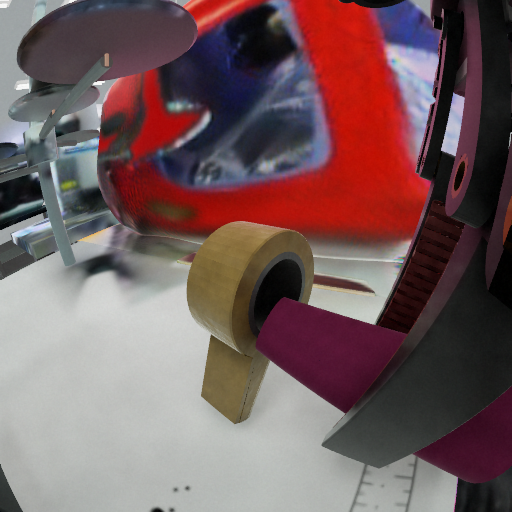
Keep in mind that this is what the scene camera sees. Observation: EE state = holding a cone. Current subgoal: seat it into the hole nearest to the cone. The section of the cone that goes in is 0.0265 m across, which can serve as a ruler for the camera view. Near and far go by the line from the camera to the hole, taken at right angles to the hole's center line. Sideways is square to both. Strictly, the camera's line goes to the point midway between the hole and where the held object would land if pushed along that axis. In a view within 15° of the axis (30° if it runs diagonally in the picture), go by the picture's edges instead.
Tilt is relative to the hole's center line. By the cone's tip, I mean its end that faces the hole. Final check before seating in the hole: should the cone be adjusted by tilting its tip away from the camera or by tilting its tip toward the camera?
It should be adjusted by tilting its tip 18° away from the camera.
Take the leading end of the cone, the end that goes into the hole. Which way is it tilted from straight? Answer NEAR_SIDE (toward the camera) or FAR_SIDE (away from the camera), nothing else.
NEAR_SIDE
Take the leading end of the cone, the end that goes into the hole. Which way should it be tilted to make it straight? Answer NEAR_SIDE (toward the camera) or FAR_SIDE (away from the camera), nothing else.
FAR_SIDE
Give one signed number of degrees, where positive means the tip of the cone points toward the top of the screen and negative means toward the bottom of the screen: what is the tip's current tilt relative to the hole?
4
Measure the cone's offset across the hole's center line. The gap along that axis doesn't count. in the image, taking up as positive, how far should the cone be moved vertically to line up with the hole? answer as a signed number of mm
+10.4 mm
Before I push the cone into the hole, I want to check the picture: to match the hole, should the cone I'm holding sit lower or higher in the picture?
higher
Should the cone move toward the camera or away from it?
away
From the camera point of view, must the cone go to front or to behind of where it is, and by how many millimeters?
To behind, 5.5 mm
